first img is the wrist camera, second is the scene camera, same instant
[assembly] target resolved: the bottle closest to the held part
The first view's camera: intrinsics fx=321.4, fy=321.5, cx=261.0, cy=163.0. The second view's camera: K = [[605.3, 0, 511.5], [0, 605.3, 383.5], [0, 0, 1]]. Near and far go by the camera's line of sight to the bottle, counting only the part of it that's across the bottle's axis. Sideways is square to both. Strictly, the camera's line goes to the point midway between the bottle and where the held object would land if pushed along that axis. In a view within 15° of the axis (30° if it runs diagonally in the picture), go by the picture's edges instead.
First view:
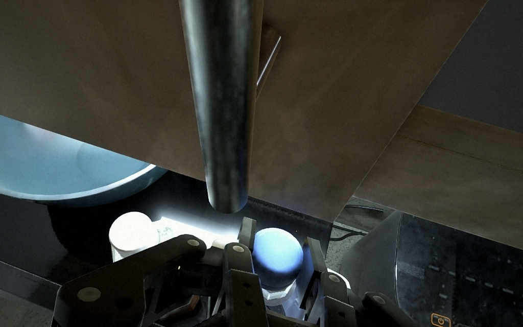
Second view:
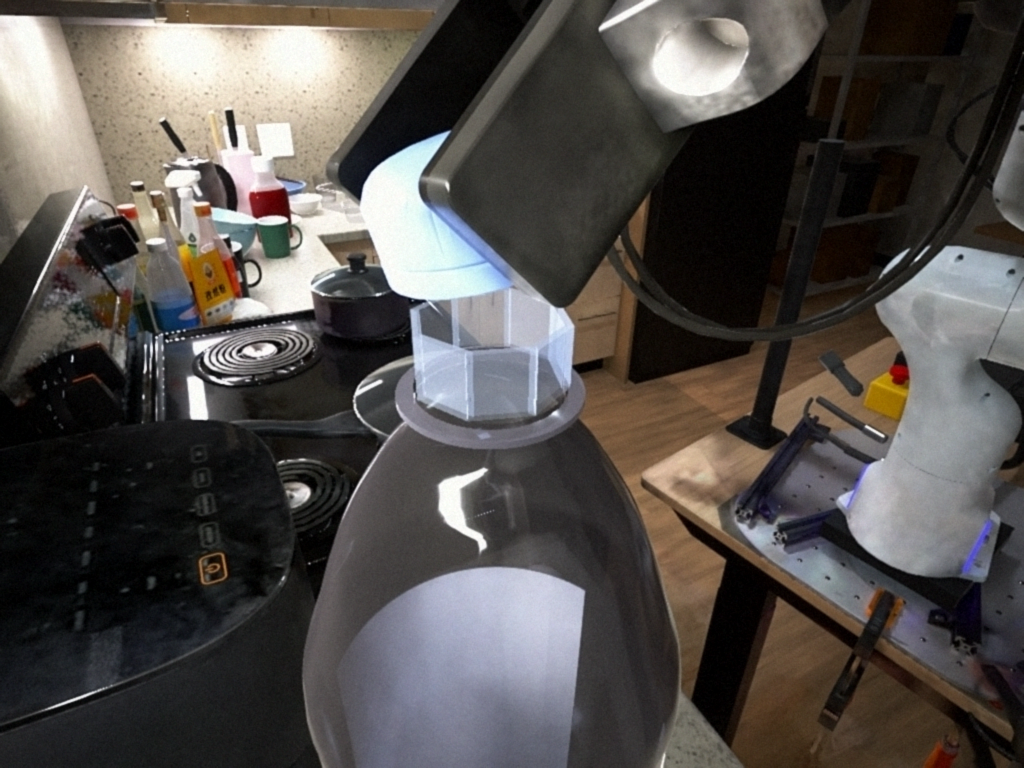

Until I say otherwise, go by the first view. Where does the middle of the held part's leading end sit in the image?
(271, 263)
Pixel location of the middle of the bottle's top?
(274, 272)
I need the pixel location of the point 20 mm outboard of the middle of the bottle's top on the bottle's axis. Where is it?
(278, 262)
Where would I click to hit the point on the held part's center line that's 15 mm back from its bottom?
(278, 249)
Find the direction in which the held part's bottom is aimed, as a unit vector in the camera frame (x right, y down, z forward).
[-0.23, 0.71, 0.67]
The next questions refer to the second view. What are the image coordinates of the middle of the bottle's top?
(489, 317)
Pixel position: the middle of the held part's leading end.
(495, 247)
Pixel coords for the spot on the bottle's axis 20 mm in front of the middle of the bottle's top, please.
(488, 188)
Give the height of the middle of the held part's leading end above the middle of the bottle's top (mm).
12 mm
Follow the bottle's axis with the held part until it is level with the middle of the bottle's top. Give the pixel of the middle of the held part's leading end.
(495, 326)
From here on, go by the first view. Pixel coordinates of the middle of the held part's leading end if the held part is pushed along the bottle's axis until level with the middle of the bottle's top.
(268, 269)
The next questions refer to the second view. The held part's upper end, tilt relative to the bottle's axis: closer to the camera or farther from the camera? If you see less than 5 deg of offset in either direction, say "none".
none
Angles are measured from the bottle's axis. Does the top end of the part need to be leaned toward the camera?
No
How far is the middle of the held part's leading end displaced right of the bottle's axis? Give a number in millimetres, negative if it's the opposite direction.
1
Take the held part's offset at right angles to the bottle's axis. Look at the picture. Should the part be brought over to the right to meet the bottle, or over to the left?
left
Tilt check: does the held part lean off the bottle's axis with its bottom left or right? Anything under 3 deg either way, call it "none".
right
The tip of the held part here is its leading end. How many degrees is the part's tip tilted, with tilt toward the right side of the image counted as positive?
16°
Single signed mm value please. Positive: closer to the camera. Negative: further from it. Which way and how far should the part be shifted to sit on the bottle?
-4
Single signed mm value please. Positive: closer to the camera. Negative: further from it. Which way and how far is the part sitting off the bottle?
4
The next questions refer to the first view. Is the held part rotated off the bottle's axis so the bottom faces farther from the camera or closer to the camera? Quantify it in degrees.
closer, 16 deg
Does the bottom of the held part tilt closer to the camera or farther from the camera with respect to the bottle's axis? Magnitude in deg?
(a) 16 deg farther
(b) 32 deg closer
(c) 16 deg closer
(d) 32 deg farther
c
